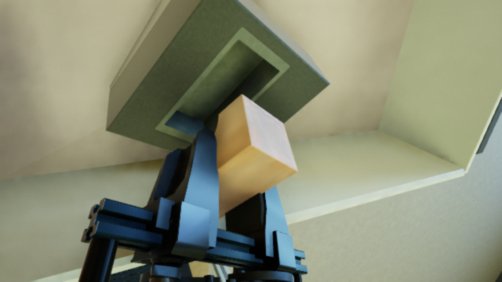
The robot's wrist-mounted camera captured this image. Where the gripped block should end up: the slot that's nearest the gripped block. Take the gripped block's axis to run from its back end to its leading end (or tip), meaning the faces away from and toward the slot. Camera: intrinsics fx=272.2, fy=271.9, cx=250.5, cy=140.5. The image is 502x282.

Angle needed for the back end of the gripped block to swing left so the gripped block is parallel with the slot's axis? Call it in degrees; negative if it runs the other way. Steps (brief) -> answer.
Leading end at (220, 143)
20 mm back along its center line: (223, 176)
If it were straight, that would be at (229, 175)
The difference has a component of 5.4 px left
At about 2.18 px/mm, that's 5.4 / 2.18 = 2.5 mm
Its back end leans asin(2.5 / 20) = 7° that way, so its leading end points right
=> -7
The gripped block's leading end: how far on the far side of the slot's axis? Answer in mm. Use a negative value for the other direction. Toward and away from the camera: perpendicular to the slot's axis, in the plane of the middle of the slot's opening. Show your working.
Leading end at (220, 143), slot at (220, 98)
Gap along the axis ≈ 21.8 mm
Pushed straight in, it lands at (213, 114)
Its miss has a component of 13.6 px to the far side
Scale that way ≈ 1.36 px/mm
Offset = 13.6 / 1.36 = 10.0 mm
=> 10.0
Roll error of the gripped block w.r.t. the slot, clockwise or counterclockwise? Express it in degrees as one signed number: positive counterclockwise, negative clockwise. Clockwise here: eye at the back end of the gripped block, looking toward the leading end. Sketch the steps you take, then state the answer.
Across its leading end, its midline runs from (197, 131) to (241, 154)
Matched to the slot, that would run from (197, 132) to (241, 153)
So it's rolled about 2° clockwise
=> -2
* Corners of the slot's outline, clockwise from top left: (238, 38), (280, 71), (208, 141), (163, 124)
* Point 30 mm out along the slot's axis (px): (233, 139)
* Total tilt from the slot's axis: 7°
